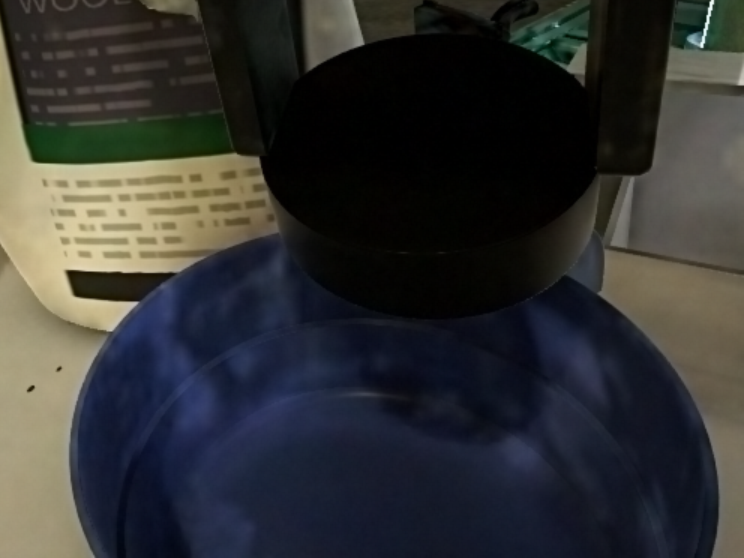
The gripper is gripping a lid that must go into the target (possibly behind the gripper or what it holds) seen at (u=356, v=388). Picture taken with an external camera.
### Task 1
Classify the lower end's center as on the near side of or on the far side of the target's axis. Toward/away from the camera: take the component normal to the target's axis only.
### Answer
Far side
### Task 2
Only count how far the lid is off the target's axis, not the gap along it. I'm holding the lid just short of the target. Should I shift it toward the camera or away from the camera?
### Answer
I should shift it toward the camera.
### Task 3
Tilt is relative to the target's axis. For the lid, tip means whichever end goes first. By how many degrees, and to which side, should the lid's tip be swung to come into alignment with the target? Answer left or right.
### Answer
2.7 degrees, left
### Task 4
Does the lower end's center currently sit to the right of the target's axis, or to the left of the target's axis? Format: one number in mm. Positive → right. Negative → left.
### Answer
13.3
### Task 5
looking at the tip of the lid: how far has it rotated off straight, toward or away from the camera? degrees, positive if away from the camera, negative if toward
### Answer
+15.0°
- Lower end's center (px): [423, 193]
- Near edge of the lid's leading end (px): [442, 321]
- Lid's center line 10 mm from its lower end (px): [420, 149]
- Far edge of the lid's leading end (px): [410, 98]
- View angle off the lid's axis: 43.1°
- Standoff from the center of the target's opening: 36.3 mm
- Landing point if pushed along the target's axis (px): [430, 360]
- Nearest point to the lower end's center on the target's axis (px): [340, 220]
